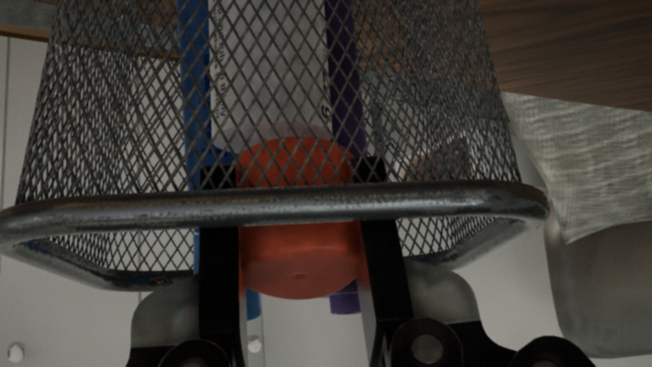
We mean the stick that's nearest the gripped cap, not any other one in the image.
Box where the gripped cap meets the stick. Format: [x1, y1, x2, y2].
[140, 20, 450, 330]
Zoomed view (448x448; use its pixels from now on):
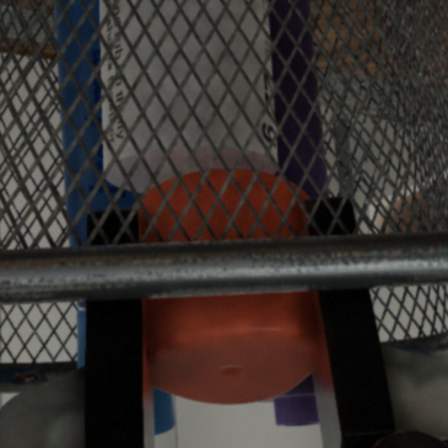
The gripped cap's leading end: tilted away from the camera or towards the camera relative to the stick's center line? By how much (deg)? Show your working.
If it were straight, the gripped cap would be seen about 76° from end-on
It's seen about 59° from end-on
Its back end leans 76 - 59 = 17° towards the camera, so its leading end points away from the camera
Final answer: 17° away
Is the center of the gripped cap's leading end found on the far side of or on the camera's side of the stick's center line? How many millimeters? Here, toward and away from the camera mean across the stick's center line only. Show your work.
Leading end at [221, 219], stick at [191, 173]
Gap along the axis ≈ 7.4 mm
Pushed straight on, it lands at [219, 171]
Its miss has a component of 0.4 px towards the camera
Scale that way ≈ 1.88 px/mm
Offset = 0.4 / 1.88 = 0.2 mm
Final answer: 0.2 mm to the camera's side
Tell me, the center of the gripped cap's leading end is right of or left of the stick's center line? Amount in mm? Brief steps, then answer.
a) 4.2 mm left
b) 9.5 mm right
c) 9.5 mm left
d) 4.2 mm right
Leading end at [221, 219], stick at [191, 173]
Gap along the axis ≈ 7.4 mm
Pushed straight on, it lands at [219, 171]
Its miss has a component of 27.7 px right
Scale that way ≈ 6.62 px/mm
Offset = 27.7 / 6.62 = 4.2 mm
Final answer: d
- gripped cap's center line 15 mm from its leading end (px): [227, 309]
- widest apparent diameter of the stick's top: 175 px
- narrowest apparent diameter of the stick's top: 50 px
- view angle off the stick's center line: 74°
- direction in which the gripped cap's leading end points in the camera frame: [-0.08, -0.87, 0.49]
